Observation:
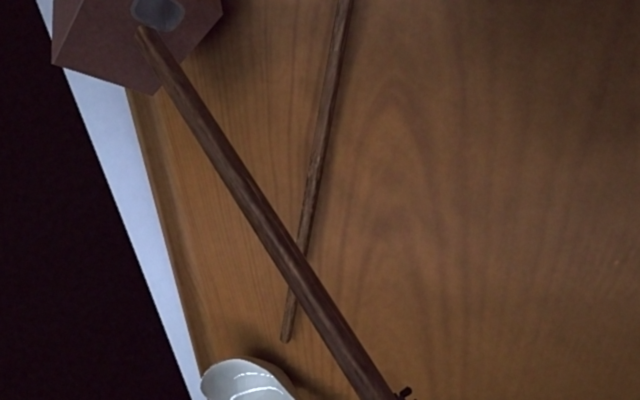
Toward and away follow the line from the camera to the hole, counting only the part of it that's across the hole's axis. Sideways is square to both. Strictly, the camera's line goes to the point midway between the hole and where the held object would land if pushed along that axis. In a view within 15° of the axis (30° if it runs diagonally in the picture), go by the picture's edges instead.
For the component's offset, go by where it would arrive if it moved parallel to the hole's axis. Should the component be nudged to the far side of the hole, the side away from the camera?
Yes
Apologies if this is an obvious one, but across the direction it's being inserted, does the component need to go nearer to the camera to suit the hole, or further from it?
further
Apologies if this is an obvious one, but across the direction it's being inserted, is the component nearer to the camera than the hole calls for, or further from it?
nearer
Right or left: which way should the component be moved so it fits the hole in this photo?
right
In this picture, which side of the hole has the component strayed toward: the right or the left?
It has strayed toward the left.
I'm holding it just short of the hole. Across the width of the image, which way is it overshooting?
To the left.
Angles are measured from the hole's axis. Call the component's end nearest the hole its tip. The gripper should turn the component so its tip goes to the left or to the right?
So the tip goes to the right.
